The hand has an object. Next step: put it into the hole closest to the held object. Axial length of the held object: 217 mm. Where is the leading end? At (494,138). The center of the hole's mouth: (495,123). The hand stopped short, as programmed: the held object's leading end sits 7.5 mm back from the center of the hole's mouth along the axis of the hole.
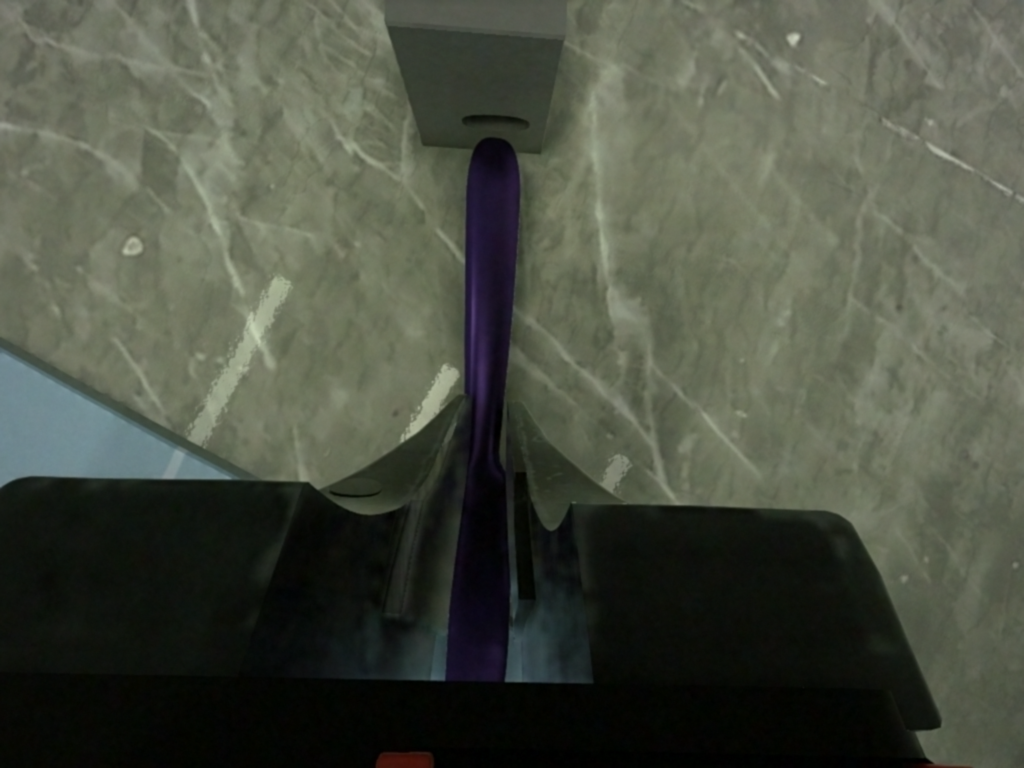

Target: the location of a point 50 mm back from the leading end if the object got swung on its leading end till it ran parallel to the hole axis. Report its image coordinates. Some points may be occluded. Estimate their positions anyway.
(486,294)
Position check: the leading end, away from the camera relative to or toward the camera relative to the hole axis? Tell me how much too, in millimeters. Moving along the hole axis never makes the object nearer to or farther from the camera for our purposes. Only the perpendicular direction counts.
toward, 4.5 mm
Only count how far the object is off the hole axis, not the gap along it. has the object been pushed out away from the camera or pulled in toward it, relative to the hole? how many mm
pulled in toward the camera, 4.5 mm
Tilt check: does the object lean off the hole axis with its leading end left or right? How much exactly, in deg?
left, 1°
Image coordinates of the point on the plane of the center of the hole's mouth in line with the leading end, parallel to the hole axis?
(496,115)
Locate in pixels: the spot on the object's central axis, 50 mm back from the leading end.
(488,293)
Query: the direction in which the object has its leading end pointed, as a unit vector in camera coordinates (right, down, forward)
[0.04, -1.00, 0.03]
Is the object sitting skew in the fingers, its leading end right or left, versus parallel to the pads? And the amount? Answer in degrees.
right, 1°
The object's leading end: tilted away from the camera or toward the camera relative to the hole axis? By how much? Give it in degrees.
away, 2°
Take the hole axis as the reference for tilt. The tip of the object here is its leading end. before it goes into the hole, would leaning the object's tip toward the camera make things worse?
no
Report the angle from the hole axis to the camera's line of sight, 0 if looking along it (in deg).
61°
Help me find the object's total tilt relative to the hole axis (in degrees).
2°
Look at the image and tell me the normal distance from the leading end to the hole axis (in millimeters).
4.5 mm
